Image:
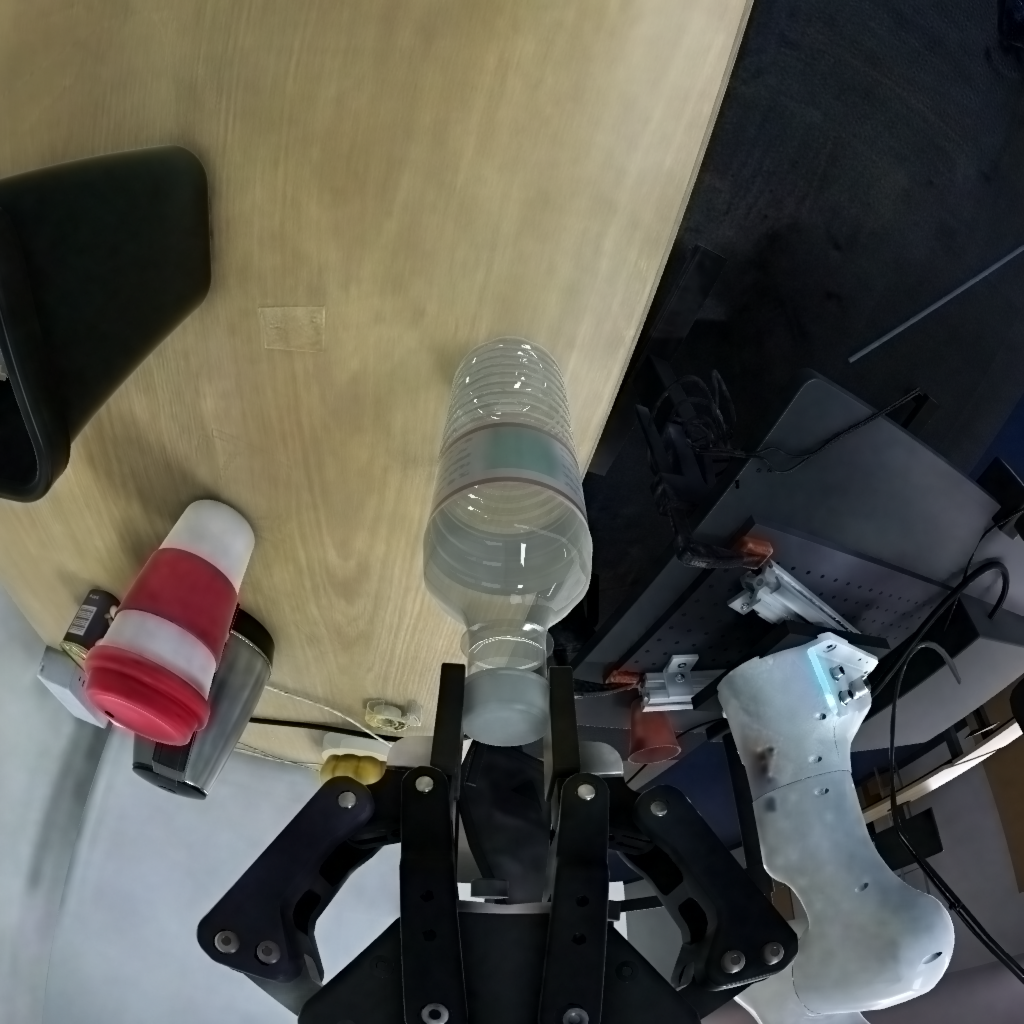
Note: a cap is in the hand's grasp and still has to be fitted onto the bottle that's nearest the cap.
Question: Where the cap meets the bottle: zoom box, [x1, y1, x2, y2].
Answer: [430, 590, 610, 770]
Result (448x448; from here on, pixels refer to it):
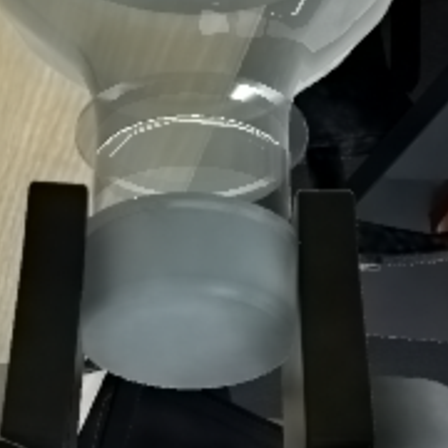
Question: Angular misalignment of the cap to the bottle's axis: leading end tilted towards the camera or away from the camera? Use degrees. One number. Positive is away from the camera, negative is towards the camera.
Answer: 6
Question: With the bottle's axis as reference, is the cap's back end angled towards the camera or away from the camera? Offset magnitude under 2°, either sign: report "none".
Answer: towards
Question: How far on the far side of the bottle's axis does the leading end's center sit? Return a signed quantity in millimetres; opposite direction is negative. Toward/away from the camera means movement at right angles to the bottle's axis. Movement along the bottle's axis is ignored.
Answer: -0.3
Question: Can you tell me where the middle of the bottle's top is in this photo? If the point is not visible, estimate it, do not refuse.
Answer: [191, 167]
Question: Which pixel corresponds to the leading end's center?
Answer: [188, 257]
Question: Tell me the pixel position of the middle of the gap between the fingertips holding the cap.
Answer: [188, 236]
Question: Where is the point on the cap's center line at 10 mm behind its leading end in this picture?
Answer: [186, 327]
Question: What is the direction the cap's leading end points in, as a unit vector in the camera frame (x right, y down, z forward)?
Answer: [0.01, -0.61, 0.79]
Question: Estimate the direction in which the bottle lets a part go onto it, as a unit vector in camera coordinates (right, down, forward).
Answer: [0.00, -0.68, 0.73]
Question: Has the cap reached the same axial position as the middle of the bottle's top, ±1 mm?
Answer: no
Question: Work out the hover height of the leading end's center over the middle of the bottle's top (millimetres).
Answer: 13.4 mm
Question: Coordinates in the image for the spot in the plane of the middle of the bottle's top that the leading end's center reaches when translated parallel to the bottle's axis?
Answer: [188, 166]
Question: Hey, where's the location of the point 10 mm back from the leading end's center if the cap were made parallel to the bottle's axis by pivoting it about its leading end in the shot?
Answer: [187, 330]
